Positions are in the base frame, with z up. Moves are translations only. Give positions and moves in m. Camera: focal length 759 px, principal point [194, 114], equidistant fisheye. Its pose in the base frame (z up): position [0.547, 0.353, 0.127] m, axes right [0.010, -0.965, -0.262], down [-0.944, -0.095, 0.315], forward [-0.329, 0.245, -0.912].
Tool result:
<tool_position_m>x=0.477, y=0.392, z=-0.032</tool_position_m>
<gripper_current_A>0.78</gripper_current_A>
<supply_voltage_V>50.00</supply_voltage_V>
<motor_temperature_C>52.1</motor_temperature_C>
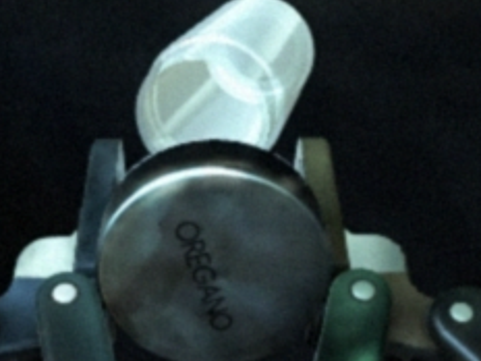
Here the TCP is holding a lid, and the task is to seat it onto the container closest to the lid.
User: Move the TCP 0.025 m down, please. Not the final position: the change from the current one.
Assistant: x=0.000, y=0.000, z=-0.025
